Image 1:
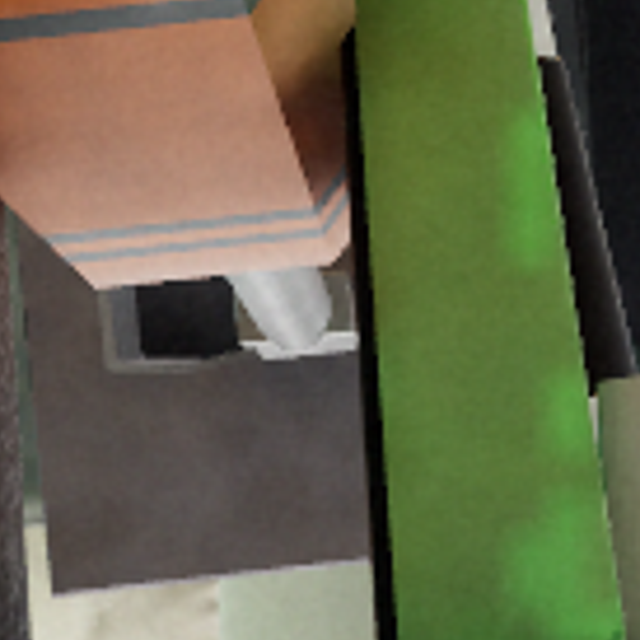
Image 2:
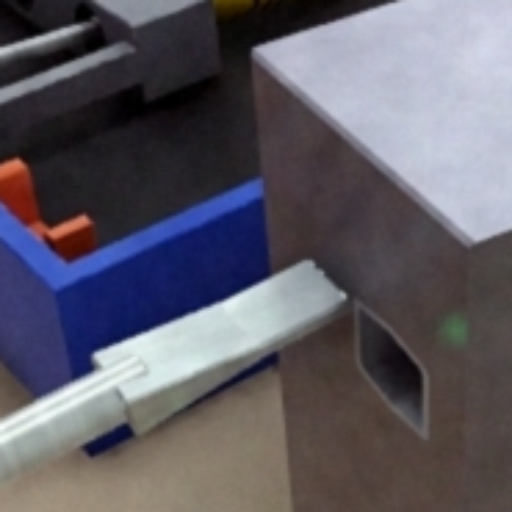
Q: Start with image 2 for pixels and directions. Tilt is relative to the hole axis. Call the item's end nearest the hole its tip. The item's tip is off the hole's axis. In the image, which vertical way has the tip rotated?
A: Up

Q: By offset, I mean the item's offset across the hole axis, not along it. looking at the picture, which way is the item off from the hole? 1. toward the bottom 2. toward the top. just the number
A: 2

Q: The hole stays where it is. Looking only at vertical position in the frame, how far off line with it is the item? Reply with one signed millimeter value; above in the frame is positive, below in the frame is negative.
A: +10.4 mm

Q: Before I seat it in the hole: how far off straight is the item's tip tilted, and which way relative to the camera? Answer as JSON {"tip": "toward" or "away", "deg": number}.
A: {"tip": "toward", "deg": 4}

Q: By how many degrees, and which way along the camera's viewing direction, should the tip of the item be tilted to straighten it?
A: 4° away from the camera

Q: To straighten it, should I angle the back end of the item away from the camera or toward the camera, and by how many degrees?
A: Toward the camera, 4 degrees

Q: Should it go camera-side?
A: Yes.
